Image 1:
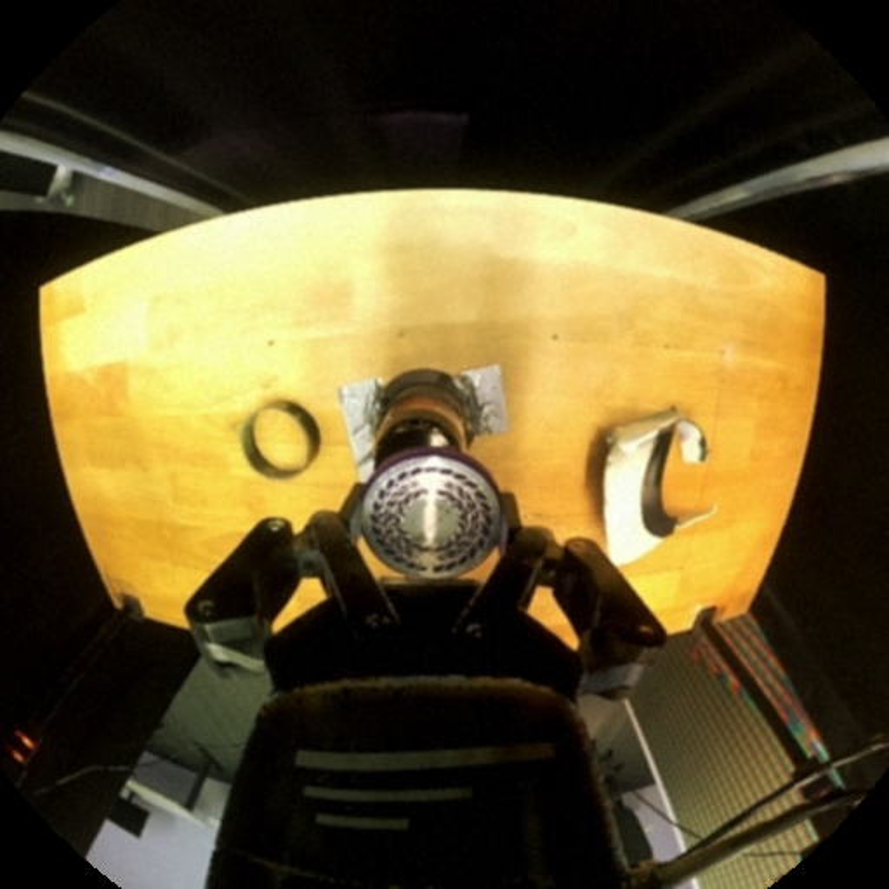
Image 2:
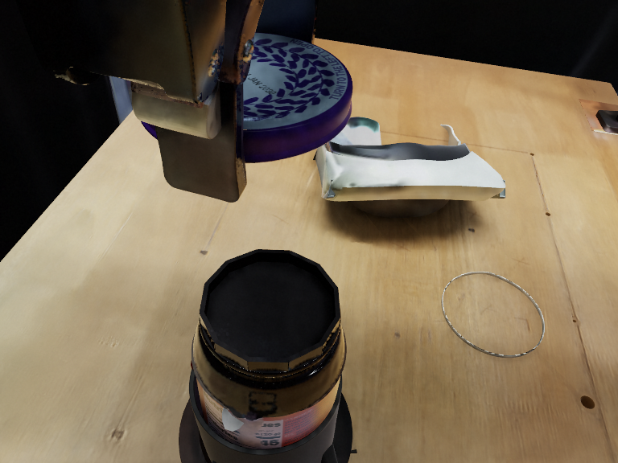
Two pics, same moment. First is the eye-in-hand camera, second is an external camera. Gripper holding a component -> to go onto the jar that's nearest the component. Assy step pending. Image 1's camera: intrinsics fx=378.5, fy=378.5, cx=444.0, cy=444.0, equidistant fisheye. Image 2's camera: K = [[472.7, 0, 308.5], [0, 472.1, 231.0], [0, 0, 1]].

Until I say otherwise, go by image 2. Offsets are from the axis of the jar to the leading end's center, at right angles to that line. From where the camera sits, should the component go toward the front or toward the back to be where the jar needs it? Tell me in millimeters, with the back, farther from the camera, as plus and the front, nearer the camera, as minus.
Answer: -14.9 mm
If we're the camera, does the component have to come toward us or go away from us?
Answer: toward us
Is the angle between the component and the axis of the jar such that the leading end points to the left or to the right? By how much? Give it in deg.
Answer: right, 1.5 degrees
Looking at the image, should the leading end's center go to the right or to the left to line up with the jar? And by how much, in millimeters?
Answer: right, 8.8 mm
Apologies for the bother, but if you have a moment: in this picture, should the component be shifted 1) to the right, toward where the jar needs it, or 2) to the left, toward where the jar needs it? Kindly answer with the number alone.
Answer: 1
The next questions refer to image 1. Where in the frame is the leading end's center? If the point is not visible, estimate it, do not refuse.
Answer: (431, 513)
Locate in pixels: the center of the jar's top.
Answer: (416, 470)
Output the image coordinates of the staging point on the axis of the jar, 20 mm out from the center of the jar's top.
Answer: (414, 481)
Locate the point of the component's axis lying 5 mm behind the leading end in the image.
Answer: (431, 518)
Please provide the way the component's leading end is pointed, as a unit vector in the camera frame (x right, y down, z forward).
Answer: [-0.01, -0.28, 0.96]
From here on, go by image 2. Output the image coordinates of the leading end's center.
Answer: (247, 101)
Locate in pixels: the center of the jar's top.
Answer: (271, 299)
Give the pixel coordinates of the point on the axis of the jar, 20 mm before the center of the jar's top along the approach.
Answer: (272, 269)
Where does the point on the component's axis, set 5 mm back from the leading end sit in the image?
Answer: (246, 86)
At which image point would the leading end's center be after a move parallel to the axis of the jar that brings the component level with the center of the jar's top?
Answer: (250, 272)
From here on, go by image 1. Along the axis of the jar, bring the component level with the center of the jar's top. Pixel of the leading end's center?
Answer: (434, 453)
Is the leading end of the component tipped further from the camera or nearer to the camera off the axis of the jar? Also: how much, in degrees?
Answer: further, 1.6 degrees
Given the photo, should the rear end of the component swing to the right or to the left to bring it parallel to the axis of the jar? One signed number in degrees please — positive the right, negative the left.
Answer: 0.0
